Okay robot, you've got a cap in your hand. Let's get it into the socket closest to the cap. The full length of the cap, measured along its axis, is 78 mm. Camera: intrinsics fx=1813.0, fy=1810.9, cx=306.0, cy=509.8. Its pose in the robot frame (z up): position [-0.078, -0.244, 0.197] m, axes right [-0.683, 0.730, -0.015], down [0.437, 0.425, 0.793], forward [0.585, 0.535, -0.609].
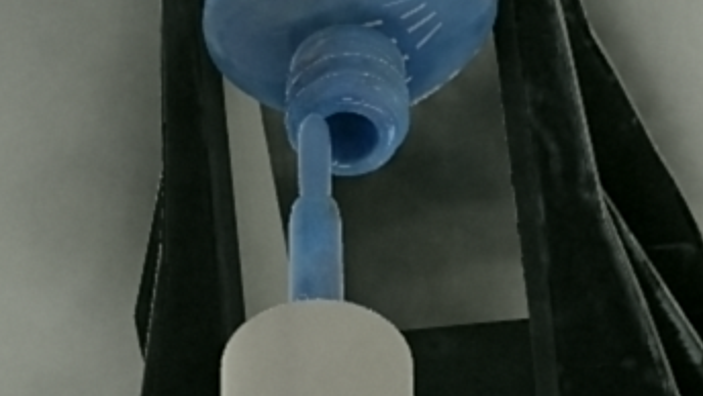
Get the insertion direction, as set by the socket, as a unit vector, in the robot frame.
[0.00, 0.00, -1.00]
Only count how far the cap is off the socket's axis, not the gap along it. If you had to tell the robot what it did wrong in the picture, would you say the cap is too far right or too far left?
I'd say it's too far left.
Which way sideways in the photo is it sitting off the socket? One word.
left
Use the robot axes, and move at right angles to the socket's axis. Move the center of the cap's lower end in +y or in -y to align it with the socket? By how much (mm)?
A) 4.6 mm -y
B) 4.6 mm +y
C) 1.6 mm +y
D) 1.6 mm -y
B
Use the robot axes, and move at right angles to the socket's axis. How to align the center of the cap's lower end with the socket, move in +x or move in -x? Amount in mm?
+x, 0.1 mm
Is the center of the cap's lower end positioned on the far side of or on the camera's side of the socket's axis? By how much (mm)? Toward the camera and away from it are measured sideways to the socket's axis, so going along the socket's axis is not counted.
camera's side, 3.3 mm
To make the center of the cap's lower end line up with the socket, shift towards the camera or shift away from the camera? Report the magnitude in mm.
away, 3.3 mm
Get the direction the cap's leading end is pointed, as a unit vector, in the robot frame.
[0.04, 0.01, -1.00]
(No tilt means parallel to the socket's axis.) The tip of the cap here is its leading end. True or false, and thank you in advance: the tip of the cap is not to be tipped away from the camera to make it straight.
True
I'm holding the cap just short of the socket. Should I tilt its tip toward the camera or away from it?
Toward the camera.
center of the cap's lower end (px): [314, 118]
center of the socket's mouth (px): [346, 137]
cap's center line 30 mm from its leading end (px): [316, 332]
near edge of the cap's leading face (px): [314, 107]
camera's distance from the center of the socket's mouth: 18.8 cm
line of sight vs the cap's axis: 38°
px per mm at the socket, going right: 9.9
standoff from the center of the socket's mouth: 1.1 mm
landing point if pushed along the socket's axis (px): [314, 111]
